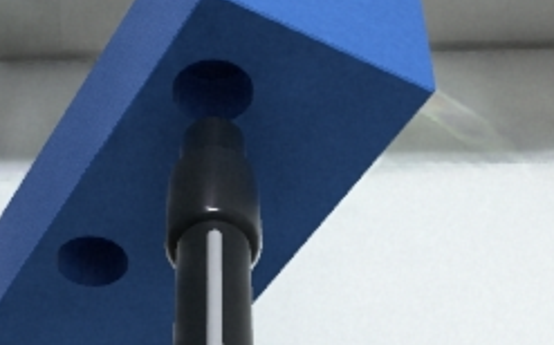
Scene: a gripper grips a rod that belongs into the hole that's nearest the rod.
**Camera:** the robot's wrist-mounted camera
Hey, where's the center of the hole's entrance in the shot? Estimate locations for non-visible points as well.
[212, 91]

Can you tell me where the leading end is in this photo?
[213, 142]

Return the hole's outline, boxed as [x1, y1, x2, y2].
[171, 59, 253, 122]

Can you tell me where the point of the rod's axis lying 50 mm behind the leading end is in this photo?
[213, 282]

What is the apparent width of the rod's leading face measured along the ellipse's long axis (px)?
65 px

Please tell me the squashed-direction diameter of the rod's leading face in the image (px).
56 px

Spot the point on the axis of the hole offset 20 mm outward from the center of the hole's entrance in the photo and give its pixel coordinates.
[212, 156]

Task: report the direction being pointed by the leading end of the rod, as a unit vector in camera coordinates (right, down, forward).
[0.00, -0.56, 0.83]

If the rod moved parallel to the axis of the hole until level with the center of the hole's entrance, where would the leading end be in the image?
[213, 115]

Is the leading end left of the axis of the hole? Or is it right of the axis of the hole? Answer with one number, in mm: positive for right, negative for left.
0

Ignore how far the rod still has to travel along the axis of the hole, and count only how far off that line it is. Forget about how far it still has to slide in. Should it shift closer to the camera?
Yes

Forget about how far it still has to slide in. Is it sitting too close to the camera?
No

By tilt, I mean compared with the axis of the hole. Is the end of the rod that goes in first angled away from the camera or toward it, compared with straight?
away

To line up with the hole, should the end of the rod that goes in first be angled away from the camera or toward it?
toward
